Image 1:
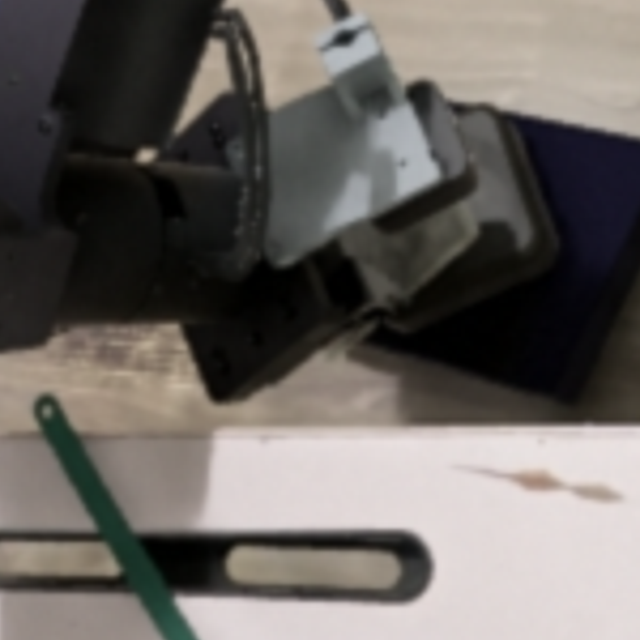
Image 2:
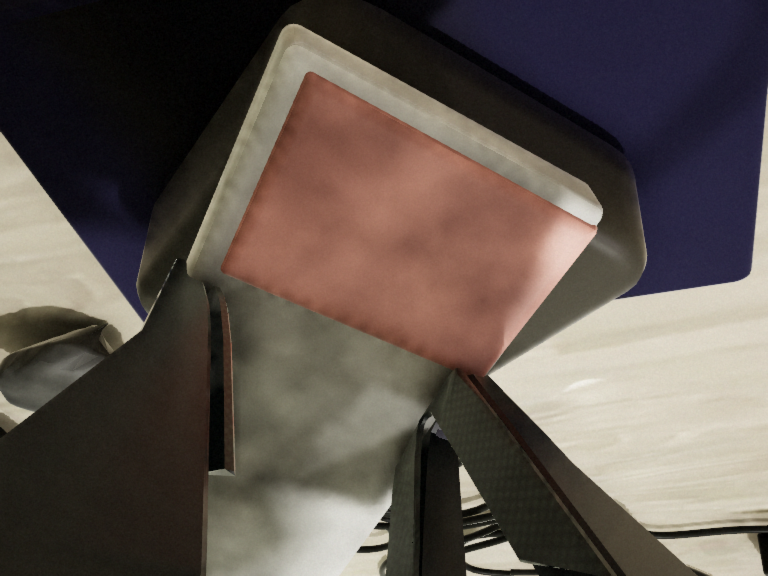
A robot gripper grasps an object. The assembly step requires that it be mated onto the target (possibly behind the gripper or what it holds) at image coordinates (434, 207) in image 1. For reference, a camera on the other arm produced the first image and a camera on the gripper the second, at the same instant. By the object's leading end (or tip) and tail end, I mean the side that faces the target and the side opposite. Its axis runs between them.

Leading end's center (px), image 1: [381, 250]
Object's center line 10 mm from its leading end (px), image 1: [366, 250]
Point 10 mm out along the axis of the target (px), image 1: [426, 201]
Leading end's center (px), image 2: [315, 361]
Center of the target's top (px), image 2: [377, 293]
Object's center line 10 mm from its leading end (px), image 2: [318, 400]
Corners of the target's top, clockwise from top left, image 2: [307, 84], [669, 268], [419, 421], [124, 316]
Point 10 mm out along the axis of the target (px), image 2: [373, 334]
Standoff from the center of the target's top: 33.2 mm
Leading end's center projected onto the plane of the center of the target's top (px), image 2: [335, 203]
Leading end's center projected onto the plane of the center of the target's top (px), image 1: [408, 267]
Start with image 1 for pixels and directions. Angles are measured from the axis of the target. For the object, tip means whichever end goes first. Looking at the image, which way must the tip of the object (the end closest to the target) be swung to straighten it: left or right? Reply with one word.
left
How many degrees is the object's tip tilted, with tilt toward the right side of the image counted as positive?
21°
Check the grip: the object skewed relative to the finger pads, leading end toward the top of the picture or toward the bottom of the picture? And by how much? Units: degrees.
Unclear from this view: probably between 15 degrees up and 32 degrees down. I'd look again from closer, or from another side.
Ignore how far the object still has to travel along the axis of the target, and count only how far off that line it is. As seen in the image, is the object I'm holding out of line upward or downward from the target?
downward
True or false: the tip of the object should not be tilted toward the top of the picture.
True
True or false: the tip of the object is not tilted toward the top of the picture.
False
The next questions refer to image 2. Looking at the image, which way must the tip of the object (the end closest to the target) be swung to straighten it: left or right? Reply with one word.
right
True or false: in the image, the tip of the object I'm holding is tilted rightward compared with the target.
False
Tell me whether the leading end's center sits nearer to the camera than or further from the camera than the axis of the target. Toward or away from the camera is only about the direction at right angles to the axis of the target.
Nearer
